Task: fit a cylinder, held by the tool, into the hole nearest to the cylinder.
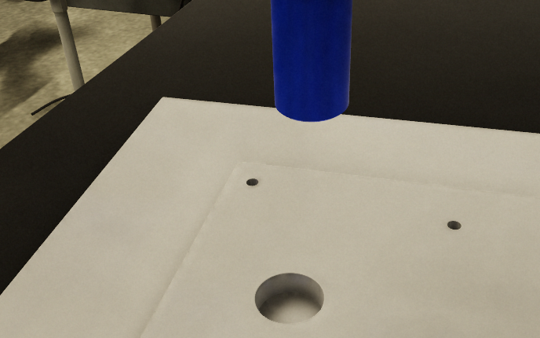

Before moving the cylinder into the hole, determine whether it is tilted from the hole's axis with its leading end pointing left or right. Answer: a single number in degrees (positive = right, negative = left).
-1

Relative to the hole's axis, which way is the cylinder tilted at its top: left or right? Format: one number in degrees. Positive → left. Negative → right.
-1

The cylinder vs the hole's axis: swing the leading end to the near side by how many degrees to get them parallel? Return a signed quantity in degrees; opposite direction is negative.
0

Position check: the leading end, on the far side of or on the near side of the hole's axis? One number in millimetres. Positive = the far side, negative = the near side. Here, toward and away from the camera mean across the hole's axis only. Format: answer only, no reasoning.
10.1

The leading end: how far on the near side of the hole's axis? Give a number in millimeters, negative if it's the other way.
-10.1

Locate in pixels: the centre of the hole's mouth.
(289, 297)

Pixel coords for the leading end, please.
(311, 104)

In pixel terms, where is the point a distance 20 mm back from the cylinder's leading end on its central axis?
(311, 16)

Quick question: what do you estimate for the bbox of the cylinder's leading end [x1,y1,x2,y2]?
[274, 86, 348, 123]

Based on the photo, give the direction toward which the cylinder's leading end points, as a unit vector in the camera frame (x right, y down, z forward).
[0.05, 0.80, 0.60]

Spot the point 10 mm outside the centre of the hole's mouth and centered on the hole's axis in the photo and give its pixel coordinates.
(287, 268)

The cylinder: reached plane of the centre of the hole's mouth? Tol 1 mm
no

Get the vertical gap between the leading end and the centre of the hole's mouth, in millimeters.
49.2 mm

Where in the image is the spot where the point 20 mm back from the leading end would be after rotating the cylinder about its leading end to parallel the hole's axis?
(310, 16)

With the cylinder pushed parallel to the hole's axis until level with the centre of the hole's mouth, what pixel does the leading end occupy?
(314, 268)

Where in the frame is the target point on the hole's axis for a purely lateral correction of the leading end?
(281, 129)
